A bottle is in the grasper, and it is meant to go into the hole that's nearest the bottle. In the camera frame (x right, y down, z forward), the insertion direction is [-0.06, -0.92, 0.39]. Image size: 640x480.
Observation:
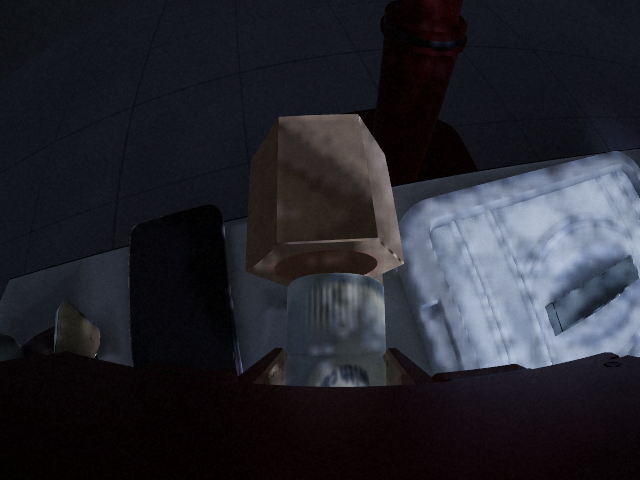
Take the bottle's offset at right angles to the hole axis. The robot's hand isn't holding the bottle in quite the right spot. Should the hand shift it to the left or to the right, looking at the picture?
It should shift it to the left.
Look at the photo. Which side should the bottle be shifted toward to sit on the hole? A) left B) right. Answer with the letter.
A
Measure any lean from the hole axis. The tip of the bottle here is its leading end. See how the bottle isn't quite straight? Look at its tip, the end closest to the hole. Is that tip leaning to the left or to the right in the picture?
Right
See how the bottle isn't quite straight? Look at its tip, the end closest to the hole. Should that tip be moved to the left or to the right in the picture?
Left
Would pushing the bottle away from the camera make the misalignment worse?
Yes
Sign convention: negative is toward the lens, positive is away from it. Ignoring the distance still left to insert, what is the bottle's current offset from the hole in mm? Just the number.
4.6
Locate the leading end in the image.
(335,285)
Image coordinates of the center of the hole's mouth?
(325,268)
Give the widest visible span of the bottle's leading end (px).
93 px
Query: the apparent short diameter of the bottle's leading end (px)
24 px
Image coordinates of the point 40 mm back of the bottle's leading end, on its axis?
(335,376)
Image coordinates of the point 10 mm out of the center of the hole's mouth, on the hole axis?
(327,291)
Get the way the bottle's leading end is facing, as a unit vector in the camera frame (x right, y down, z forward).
[0.01, -0.92, 0.39]
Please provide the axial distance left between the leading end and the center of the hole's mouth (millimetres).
6.5 mm
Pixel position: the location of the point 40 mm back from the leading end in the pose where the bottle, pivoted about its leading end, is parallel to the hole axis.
(342,376)
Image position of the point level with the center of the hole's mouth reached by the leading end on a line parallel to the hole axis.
(334,271)
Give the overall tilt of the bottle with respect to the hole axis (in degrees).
4°
